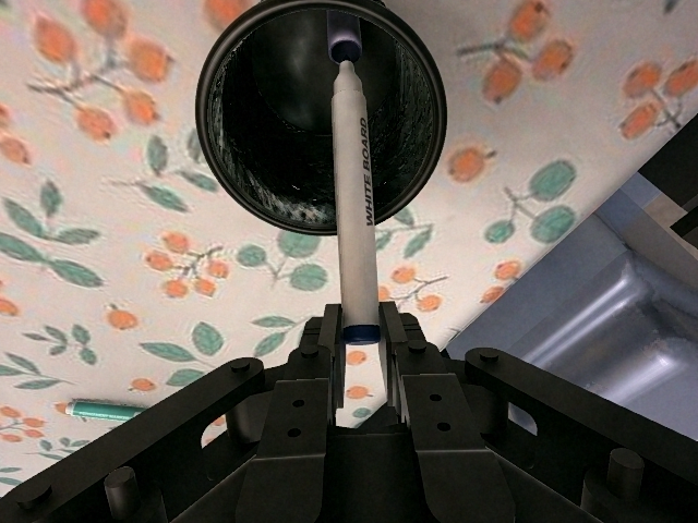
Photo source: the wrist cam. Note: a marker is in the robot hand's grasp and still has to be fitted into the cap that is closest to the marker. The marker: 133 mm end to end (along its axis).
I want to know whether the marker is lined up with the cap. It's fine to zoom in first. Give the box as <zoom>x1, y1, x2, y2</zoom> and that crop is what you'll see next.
<zoom>270, 10, 380, 120</zoom>
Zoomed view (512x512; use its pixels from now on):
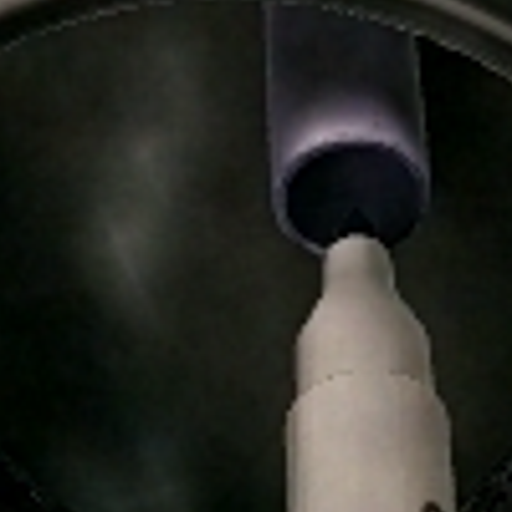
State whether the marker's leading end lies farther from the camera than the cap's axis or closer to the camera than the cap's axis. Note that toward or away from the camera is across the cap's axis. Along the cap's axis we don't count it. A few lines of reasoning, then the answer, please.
Leading end at (354, 213), cap at (352, 200)
Gap along the axis ≈ 3.5 mm
Pushed straight in, it lands at (352, 186)
Its miss has a component of 14.5 px closer to the camera
Scale that way ≈ 7.85 px/mm
Offset = 14.5 / 7.85 = 1.8 mm
Answer: Closer
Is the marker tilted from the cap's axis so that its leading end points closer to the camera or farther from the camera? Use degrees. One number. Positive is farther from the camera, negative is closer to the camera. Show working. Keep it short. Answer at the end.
If it were straight, the marker would be seen about 46° from end-on
It's seen about 44° from end-on
Its back end leans 46 - 44 = 2° closer to the camera, so its leading end points farther from the camera
Answer: 2
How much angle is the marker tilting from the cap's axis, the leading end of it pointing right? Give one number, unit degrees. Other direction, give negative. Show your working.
Leading end at (354, 213)
30 mm back along its center line: (368, 461)
If it were straight, that would be at (373, 465)
The difference has a component of 4.2 px left
At about 10.62 px/mm, that's 4.2 / 10.62 = 0.4 mm
Its back end leans asin(0.4 / 30) = 1° that way, so its leading end points right
Answer: 1
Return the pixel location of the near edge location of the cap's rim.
(347, 145)
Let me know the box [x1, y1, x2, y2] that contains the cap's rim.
[284, 146, 418, 251]
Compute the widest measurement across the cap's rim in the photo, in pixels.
134 px
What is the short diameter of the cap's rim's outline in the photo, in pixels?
105 px
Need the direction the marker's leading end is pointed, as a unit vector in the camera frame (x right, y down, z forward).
[-0.05, -0.95, 0.32]
